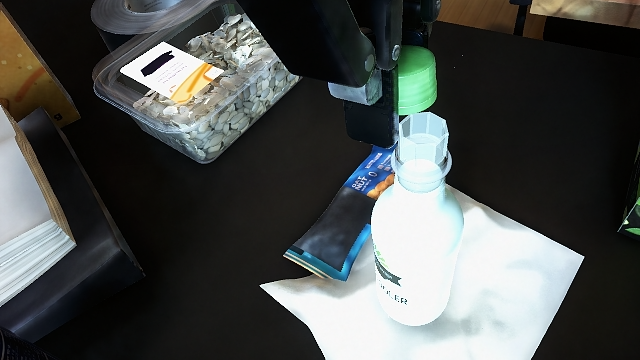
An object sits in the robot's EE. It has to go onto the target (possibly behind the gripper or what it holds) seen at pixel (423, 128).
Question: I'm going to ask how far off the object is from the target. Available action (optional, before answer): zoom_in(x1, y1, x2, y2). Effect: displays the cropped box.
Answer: zoom_in(330, 60, 460, 190)
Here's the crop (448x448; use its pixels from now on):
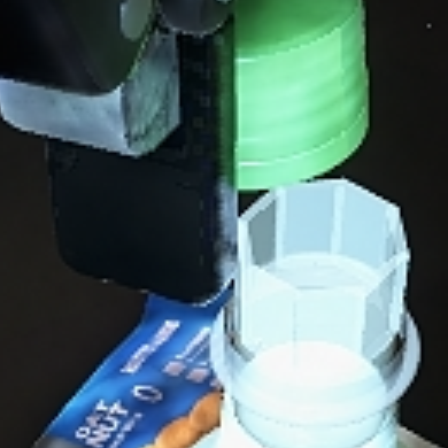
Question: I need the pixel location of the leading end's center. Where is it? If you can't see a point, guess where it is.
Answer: (255, 129)
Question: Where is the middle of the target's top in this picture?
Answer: (320, 237)
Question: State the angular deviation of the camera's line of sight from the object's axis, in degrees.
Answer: 58 degrees
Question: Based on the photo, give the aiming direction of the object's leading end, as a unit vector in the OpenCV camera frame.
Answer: [0.18, 0.74, 0.65]
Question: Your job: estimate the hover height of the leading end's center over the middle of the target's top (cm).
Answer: 0.9 cm
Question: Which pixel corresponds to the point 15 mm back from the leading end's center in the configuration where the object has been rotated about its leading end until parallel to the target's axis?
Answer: (257, 27)
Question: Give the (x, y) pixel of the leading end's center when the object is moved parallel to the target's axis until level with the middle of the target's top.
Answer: (254, 186)
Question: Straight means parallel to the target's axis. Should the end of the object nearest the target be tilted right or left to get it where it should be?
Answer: left
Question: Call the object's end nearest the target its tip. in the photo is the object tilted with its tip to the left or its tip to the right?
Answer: right
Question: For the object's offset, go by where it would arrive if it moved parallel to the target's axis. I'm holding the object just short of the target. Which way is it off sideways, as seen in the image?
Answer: Left.
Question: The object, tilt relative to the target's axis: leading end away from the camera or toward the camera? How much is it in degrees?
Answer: Toward, 9 degrees
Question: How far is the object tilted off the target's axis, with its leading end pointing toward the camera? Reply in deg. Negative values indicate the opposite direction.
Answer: +9
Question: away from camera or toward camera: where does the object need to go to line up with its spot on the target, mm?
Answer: toward camera, 8 mm
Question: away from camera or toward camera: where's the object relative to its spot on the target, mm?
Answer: away from camera, 8 mm
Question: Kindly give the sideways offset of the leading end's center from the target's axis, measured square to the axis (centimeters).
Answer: 1.2 cm
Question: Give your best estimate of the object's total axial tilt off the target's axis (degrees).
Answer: 10 degrees
